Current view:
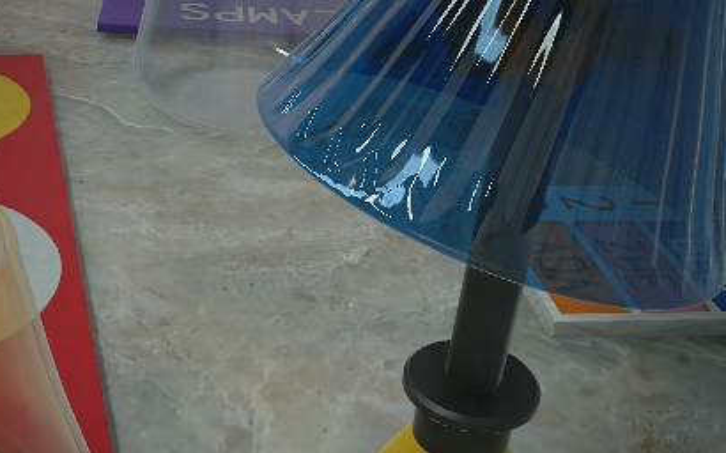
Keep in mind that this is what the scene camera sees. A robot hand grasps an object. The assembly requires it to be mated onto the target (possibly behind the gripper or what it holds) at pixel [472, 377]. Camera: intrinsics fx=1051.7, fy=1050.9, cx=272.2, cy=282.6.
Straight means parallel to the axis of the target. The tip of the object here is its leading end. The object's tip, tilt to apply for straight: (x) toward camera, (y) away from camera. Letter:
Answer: y
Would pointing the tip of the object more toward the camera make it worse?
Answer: Yes
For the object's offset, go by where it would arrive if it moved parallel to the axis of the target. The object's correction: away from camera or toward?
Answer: Toward the camera.
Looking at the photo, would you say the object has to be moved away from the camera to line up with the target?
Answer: No
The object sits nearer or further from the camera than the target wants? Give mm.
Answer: Further, 9 mm.
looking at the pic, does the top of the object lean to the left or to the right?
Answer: right
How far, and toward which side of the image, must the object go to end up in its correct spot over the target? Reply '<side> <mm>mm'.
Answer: right 6mm
